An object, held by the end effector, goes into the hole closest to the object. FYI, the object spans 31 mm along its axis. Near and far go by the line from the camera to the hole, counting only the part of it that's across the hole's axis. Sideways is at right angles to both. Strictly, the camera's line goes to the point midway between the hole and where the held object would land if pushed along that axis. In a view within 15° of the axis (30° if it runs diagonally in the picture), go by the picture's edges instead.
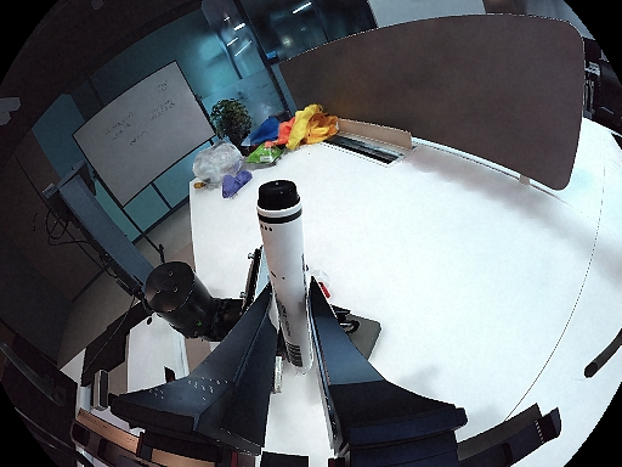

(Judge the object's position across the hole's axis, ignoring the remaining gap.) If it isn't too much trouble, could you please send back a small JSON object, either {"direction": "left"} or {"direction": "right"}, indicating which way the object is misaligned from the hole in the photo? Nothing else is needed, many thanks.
{"direction": "left"}
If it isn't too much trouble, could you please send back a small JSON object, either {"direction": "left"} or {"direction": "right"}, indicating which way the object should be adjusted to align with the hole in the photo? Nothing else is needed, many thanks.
{"direction": "right"}
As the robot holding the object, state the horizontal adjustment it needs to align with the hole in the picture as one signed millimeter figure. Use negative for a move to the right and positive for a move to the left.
-7.8 mm
